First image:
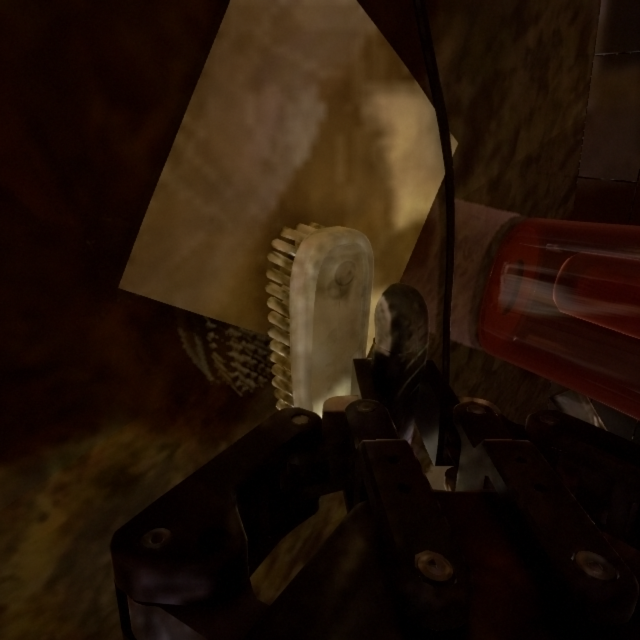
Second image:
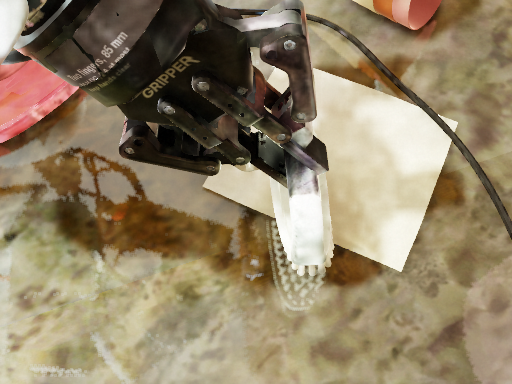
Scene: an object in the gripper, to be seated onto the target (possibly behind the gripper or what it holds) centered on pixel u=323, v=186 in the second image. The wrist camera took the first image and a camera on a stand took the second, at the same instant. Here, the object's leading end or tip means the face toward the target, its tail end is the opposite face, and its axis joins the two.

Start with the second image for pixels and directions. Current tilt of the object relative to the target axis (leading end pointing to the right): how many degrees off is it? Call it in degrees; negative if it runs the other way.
1

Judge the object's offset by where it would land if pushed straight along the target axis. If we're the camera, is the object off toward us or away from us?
toward us

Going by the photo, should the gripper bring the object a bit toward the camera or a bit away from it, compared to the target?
A bit away from the camera, 30.5 mm.

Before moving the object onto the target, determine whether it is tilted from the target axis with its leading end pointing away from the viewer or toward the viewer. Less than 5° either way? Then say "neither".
neither
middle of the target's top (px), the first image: (312, 264)
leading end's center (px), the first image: (301, 335)
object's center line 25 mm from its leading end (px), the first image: (338, 354)
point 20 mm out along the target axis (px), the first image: (341, 274)
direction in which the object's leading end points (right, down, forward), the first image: [-0.65, -0.31, 0.69]
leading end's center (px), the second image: (302, 208)
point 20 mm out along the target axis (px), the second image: (326, 171)
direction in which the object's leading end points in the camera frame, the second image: [0.03, 0.53, 0.85]
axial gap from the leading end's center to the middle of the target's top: 15.3 mm
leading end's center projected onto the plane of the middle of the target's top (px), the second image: (301, 219)
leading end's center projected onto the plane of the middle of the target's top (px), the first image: (280, 324)
